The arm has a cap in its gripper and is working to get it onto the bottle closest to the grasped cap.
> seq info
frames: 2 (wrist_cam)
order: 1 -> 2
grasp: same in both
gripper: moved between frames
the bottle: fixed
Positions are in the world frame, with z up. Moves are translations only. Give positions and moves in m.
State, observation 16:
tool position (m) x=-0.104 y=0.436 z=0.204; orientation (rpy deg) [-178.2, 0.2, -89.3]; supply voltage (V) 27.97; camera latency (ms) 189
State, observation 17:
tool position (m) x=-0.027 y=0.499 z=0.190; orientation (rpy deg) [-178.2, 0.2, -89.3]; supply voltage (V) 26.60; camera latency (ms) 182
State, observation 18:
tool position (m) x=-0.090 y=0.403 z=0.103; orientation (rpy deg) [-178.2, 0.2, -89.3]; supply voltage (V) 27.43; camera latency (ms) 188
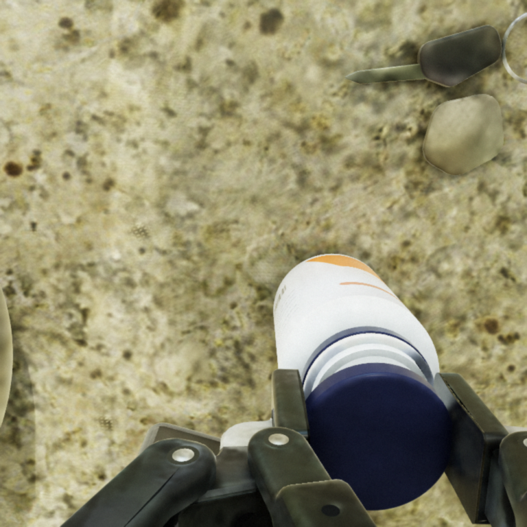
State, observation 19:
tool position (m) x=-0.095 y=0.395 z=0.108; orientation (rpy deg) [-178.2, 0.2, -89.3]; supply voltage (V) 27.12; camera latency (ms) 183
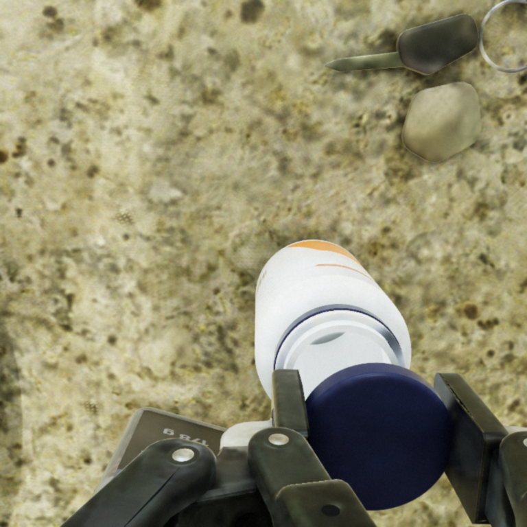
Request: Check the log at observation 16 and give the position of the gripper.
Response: x=-0.104 y=0.436 z=0.204
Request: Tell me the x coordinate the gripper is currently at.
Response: -0.095 m
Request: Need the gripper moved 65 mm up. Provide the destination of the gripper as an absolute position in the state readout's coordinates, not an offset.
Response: x=-0.095 y=0.395 z=0.173
